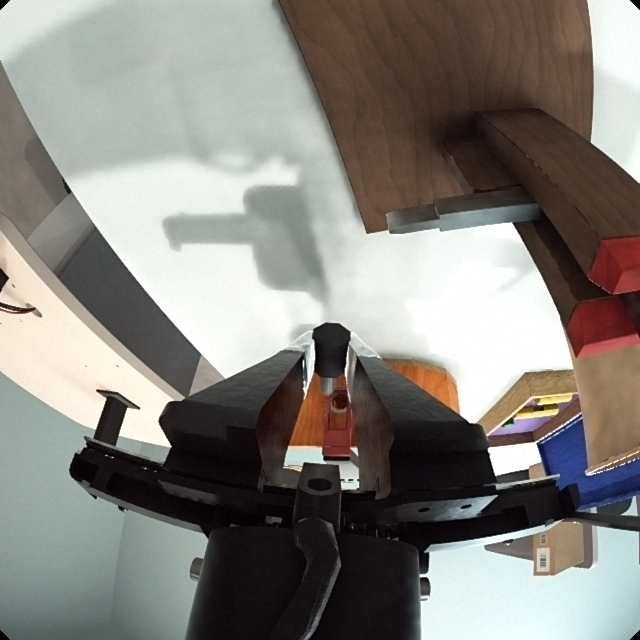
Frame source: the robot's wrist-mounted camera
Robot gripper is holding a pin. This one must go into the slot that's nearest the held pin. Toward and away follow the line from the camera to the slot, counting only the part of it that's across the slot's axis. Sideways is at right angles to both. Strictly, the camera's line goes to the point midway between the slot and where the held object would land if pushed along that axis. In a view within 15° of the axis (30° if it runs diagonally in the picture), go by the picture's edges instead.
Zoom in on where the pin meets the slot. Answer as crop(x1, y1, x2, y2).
crop(270, 330, 390, 450)
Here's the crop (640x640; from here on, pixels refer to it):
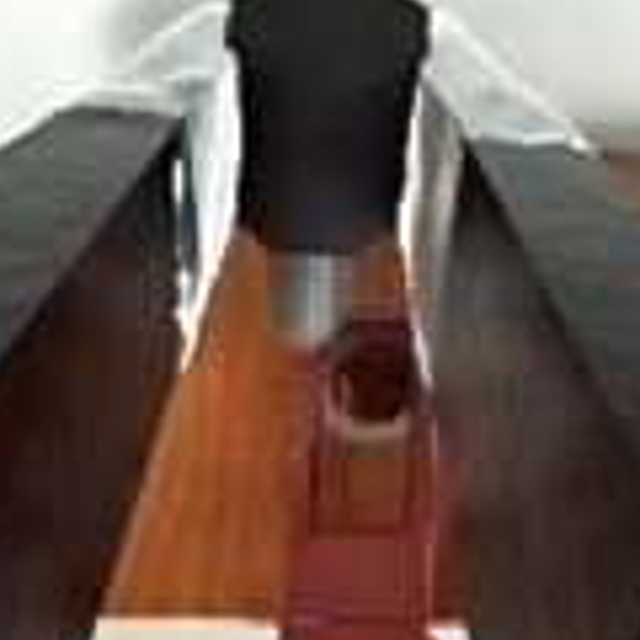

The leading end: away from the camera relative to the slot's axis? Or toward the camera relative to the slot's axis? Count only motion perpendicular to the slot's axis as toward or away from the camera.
Away

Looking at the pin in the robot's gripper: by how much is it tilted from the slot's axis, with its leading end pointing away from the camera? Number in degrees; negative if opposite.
-3

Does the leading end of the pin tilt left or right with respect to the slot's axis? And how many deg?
Left, 19°

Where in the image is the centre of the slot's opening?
(364, 426)

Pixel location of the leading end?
(304, 331)

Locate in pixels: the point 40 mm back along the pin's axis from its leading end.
(326, 43)

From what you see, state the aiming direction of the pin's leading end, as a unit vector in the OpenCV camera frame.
[-0.03, 0.76, 0.64]

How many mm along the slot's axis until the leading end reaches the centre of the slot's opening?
22.9 mm

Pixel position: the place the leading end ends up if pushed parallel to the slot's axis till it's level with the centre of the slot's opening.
(351, 414)
